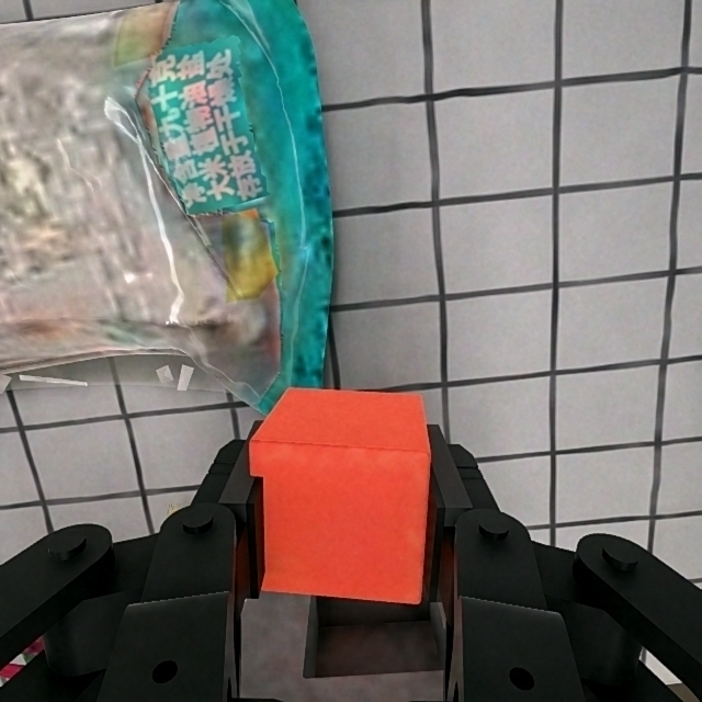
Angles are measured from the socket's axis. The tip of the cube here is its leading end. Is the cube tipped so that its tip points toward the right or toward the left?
Its tip points toward the left.
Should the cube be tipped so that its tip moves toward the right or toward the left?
Its tip should move toward the right.
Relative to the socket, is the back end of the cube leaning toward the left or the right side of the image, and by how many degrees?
Toward the right side, 5 degrees
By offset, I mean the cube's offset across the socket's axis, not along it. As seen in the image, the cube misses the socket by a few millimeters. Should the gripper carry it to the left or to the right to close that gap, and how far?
To the right, 6.5 mm
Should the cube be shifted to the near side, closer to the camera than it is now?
No
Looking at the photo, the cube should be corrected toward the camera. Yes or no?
No
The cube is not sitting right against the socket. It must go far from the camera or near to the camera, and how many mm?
Far from the camera, by 10.3 mm.
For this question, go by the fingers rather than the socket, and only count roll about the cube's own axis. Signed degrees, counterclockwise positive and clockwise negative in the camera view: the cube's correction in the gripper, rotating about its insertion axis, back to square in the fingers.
6°
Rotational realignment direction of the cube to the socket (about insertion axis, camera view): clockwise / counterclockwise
counterclockwise
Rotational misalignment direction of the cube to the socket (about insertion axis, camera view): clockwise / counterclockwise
clockwise
